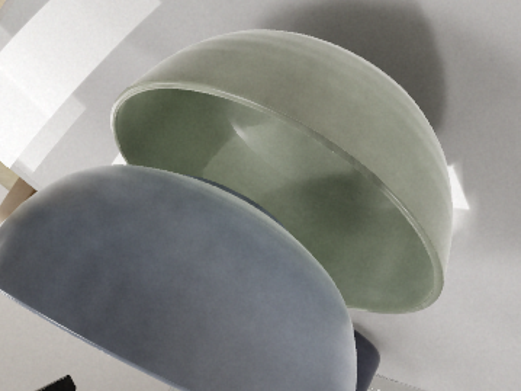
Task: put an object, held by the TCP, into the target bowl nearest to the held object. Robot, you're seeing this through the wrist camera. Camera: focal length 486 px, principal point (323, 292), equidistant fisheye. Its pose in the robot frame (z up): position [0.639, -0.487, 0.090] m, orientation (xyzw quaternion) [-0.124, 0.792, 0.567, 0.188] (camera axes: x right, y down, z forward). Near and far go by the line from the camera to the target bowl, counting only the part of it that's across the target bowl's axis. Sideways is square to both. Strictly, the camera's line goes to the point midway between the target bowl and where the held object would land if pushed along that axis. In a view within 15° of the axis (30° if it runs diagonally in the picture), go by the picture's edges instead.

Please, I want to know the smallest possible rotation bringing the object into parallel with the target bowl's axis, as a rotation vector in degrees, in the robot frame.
[0, 3, 0]
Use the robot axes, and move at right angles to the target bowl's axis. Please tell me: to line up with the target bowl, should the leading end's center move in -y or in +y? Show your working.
Move right ≈ 11.7 mm, along [-0.93, 0.38, 0.00]
Move away from the camera ≈ -1.6 mm, along [0.38, 0.93, 0.00]
y: 11.7 × 0.38 + -1.6 × 0.93 = 3.0 mm
Answer: +y
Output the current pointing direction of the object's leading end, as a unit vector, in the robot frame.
[0.06, 0.01, -1.00]
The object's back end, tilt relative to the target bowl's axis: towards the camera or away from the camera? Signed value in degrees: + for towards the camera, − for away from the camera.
+2
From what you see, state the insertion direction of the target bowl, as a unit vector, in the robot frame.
[0.00, 0.00, -1.00]
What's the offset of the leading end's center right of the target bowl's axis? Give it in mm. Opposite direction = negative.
-11.7
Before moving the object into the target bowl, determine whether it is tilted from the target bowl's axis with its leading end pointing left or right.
left
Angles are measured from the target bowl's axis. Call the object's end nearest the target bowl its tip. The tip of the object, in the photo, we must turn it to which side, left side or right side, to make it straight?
right
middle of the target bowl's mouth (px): (264, 220)
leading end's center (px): (226, 218)
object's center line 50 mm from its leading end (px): (158, 349)
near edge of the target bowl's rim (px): (324, 143)
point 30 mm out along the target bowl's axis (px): (222, 294)
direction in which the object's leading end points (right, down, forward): [0.39, -0.87, 0.30]
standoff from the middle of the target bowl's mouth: 6.2 mm
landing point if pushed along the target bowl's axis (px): (235, 204)
